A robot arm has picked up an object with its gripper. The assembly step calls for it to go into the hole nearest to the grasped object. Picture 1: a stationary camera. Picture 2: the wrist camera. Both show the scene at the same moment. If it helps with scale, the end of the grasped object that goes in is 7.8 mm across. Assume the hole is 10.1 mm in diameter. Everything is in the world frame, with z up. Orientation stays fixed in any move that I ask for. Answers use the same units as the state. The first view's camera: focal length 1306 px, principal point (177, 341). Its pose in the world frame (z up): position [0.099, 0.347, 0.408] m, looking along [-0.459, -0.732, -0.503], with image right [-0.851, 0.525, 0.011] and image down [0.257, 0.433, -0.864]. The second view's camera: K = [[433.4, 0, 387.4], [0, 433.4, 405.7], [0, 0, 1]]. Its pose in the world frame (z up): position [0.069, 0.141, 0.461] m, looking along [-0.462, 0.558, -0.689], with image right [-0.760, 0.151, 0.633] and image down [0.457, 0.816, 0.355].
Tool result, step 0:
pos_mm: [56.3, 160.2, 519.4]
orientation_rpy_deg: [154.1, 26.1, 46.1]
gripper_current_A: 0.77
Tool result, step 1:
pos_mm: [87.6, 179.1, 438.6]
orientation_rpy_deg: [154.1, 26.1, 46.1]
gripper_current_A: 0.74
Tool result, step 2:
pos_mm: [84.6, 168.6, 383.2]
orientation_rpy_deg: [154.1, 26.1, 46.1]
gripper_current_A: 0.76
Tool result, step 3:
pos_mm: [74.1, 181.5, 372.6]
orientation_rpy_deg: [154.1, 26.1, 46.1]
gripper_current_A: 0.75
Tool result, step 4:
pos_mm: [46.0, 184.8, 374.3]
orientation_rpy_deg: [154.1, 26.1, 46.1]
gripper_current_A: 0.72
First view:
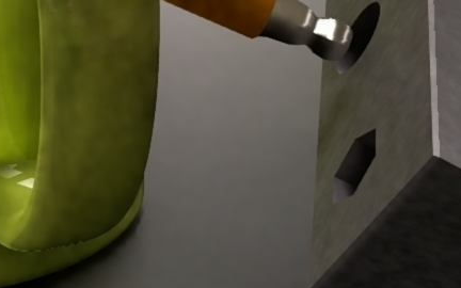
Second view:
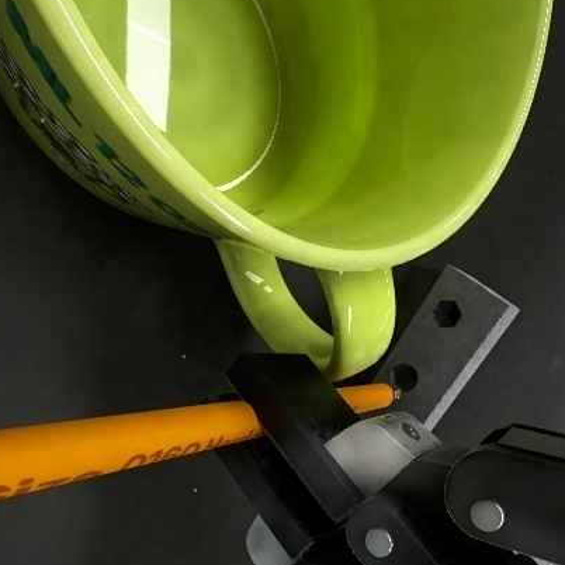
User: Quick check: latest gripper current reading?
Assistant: 0.72 A

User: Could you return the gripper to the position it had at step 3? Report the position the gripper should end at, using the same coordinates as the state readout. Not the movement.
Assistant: [74.1, 181.5, 372.6]
